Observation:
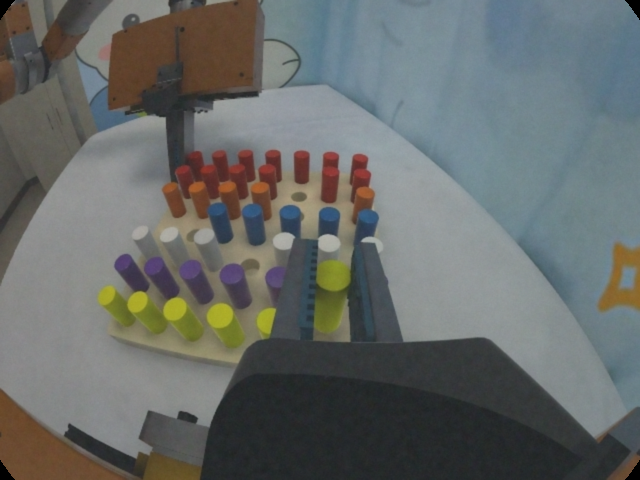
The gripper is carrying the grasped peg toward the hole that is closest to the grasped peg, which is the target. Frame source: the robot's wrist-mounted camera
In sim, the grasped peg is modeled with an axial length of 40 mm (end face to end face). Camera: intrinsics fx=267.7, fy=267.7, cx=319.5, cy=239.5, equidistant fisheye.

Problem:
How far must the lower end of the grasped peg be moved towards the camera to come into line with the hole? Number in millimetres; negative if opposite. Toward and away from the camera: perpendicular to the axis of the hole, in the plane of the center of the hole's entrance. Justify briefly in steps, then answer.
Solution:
Leading end at (326, 320), hole at (322, 344)
Gap along the axis ≈ 25.0 mm
Pushed straight in, it lands at (323, 338)
Its miss has a component of 6.5 px farther from the camera
Scale that way ≈ 1.59 px/mm
Offset = 6.5 / 1.59 = 4.1 mm
=> 4.1
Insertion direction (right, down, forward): [-0.04, 0.68, 0.74]
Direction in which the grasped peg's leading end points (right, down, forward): [-0.04, 0.67, 0.74]
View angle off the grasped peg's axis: 25 degrees
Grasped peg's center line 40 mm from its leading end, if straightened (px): (332, 274)
